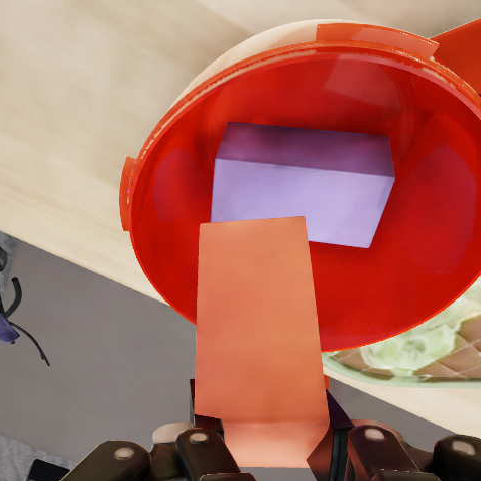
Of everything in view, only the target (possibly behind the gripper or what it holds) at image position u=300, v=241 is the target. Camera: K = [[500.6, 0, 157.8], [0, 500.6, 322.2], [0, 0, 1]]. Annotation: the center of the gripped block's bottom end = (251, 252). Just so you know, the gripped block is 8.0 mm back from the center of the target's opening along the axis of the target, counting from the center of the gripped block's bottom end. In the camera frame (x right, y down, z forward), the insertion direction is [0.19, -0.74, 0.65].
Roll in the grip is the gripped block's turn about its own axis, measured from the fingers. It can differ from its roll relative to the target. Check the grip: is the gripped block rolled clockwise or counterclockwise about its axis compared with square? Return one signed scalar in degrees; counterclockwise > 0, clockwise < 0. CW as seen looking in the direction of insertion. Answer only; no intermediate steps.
9
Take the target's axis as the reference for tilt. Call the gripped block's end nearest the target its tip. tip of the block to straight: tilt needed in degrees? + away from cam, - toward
+8°
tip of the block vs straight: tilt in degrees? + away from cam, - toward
-8°
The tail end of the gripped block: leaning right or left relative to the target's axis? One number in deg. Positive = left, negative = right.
-6
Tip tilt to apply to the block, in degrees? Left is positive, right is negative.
-6°
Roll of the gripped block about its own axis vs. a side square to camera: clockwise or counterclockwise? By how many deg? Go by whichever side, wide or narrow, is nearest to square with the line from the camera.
clockwise, 1°
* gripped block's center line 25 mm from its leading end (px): (254, 306)
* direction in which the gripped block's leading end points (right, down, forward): [0.07, -0.83, 0.55]
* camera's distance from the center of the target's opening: 20.3 cm
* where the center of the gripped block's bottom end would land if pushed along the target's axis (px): (253, 239)
